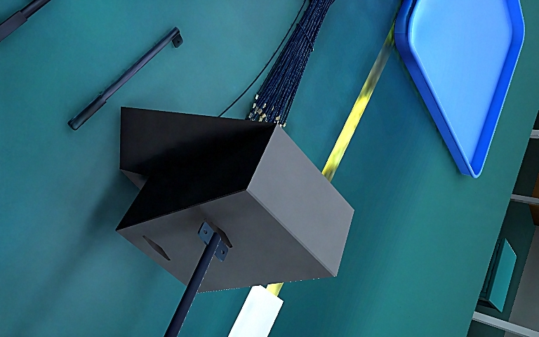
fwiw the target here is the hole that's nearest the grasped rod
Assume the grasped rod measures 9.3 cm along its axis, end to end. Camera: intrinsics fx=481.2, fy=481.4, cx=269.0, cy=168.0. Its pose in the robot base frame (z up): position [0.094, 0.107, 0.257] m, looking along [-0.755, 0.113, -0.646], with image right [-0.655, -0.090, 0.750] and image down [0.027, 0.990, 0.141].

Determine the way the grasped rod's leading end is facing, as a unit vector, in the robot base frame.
[-0.74, -0.57, -0.37]

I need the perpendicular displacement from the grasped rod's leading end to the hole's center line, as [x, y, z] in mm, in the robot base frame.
[-3.2, 4.9, -4.3]

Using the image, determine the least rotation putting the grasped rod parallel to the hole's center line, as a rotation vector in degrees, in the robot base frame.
[-6, 4, 6]

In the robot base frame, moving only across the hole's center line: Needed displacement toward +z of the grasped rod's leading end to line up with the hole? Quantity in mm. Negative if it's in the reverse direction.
-4

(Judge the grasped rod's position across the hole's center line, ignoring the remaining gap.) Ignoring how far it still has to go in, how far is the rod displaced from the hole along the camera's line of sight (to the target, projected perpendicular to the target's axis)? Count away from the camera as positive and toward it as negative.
-7 mm

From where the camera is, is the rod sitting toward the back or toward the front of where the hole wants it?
front

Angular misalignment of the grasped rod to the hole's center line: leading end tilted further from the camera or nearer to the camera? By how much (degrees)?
further, 8.8°

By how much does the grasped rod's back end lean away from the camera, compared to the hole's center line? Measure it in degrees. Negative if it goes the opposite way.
-8.8
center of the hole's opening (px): (219, 233)
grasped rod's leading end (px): (216, 235)
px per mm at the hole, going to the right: 2.2
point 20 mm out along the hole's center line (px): (201, 271)
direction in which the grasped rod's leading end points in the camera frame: [0.26, -0.63, 0.73]
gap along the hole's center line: 5 mm
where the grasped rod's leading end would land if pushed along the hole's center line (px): (221, 225)
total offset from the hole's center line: 7 mm
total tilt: 8.8°
